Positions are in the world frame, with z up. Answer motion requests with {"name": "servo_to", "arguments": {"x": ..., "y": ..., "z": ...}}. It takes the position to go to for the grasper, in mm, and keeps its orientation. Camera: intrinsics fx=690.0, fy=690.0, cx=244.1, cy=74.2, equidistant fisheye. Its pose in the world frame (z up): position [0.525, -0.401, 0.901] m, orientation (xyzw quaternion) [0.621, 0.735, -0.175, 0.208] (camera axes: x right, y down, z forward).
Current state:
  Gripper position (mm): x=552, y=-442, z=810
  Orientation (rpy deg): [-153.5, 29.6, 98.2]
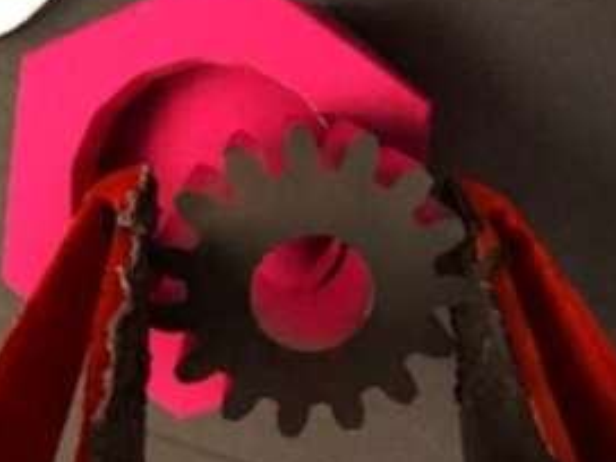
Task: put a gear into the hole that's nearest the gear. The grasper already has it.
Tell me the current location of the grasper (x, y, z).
x=552, y=-442, z=810
